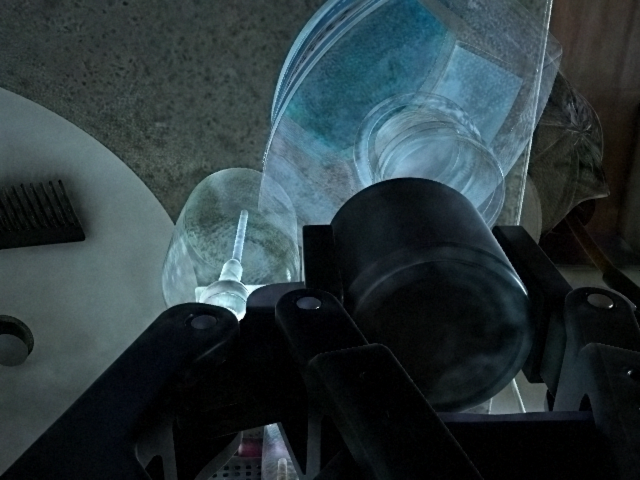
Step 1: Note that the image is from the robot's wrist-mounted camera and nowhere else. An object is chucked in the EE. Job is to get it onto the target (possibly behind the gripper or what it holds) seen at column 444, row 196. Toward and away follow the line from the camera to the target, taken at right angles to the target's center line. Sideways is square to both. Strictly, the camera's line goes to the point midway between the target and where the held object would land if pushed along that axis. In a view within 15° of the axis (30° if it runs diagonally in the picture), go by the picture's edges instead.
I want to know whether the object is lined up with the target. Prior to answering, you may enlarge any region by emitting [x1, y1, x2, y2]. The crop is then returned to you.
[230, 100, 560, 430]
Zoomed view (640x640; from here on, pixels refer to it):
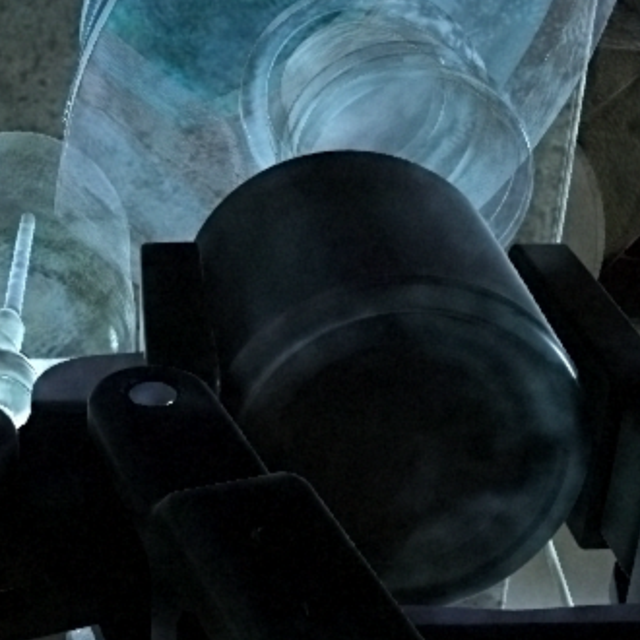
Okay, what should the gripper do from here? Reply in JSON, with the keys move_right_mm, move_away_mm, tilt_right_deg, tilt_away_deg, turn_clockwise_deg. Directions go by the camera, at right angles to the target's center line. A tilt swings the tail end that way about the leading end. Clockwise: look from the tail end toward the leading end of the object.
{"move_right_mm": 15.9, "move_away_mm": -1.8, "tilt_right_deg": 0, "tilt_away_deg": 0, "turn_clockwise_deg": 0}
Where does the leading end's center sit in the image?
(340, 298)
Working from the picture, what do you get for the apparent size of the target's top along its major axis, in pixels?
245 px
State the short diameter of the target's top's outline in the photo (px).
220 px
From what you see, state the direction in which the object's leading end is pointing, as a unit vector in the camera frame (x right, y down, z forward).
[-0.04, -0.38, 0.92]
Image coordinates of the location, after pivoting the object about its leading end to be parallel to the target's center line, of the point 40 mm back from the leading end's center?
(399, 452)
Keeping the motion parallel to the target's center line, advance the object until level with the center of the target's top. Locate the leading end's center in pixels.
(320, 245)
